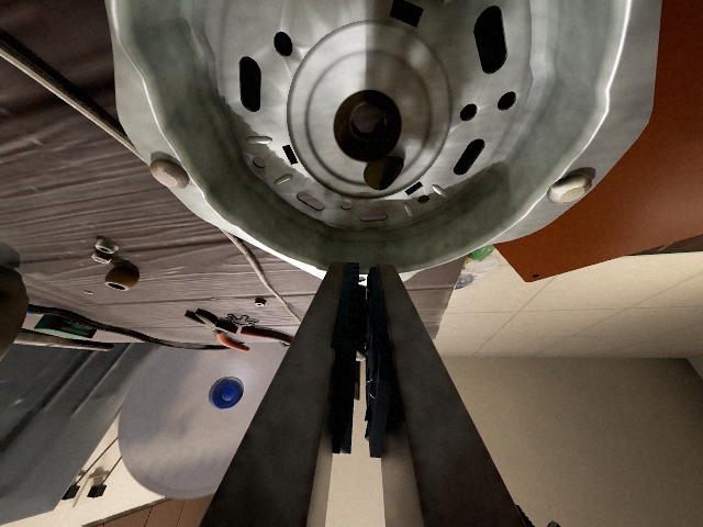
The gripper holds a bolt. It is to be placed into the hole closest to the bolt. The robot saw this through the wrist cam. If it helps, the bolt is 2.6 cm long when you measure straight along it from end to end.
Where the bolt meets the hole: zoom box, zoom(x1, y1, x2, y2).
zoom(300, 240, 440, 380)
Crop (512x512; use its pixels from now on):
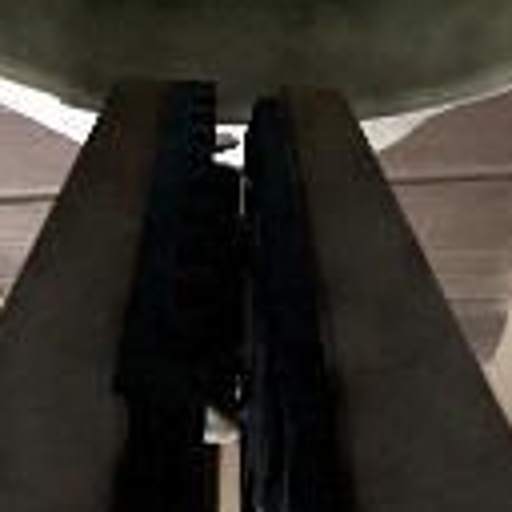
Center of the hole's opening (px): (218, 142)
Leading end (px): (222, 166)
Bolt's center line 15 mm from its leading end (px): (216, 310)
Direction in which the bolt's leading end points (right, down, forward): [0.06, -0.85, 0.53]
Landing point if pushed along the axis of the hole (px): (223, 128)
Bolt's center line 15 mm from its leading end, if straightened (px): (218, 308)
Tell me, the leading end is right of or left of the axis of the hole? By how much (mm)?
1 mm right
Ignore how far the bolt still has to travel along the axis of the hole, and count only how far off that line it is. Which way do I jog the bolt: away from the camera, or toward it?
away
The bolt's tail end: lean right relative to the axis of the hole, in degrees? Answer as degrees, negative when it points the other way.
-0.6
